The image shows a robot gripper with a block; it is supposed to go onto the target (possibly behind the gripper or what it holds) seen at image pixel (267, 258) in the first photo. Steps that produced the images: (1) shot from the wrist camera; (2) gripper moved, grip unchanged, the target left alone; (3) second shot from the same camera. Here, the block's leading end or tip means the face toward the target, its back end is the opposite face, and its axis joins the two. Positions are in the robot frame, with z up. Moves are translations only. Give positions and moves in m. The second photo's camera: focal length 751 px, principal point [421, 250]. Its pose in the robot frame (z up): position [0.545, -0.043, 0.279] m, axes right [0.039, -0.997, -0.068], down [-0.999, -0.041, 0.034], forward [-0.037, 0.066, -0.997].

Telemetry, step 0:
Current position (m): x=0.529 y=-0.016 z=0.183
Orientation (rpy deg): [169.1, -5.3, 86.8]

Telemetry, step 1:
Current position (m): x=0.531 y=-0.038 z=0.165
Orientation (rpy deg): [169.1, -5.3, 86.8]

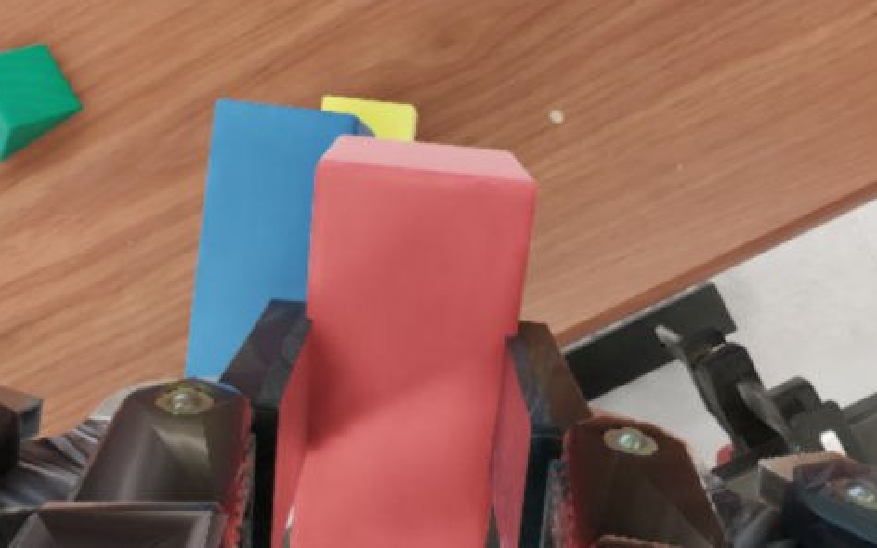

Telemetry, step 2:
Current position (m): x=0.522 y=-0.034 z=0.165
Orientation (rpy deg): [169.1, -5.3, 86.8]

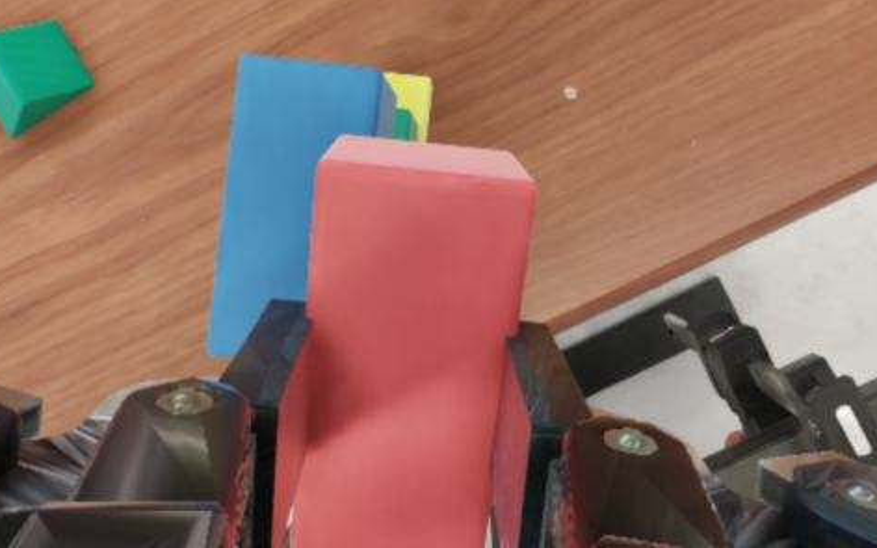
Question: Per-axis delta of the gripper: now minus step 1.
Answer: x=-0.009 y=0.004 z=0.000

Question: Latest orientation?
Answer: [169.1, -5.3, 86.8]
